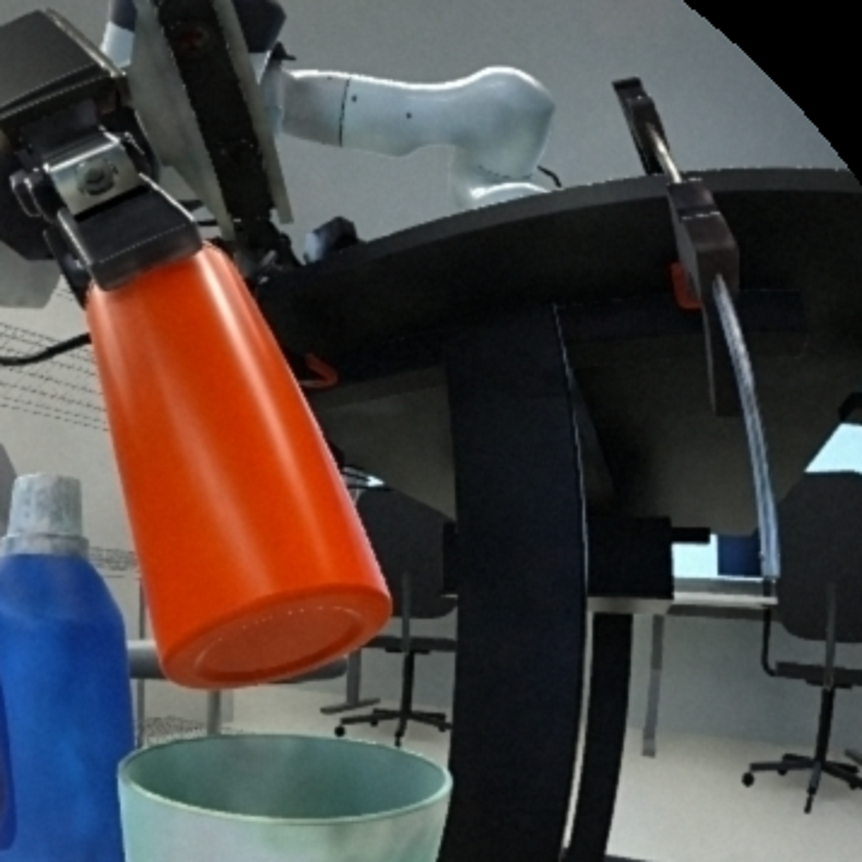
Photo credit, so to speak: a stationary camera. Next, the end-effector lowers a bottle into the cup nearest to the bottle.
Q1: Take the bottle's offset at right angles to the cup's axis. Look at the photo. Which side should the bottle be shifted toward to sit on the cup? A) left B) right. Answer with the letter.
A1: B
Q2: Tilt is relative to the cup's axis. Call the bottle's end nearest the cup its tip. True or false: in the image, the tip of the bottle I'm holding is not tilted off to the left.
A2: True
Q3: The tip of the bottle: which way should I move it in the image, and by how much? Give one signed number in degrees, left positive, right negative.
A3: 17°
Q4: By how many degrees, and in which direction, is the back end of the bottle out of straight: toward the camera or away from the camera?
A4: 22°, away from the camera
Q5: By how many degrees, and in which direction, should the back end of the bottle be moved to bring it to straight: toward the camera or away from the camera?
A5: 22°, toward the camera
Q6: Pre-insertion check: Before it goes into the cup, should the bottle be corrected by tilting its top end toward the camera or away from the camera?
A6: Its top end should be tilted 22° toward the camera.
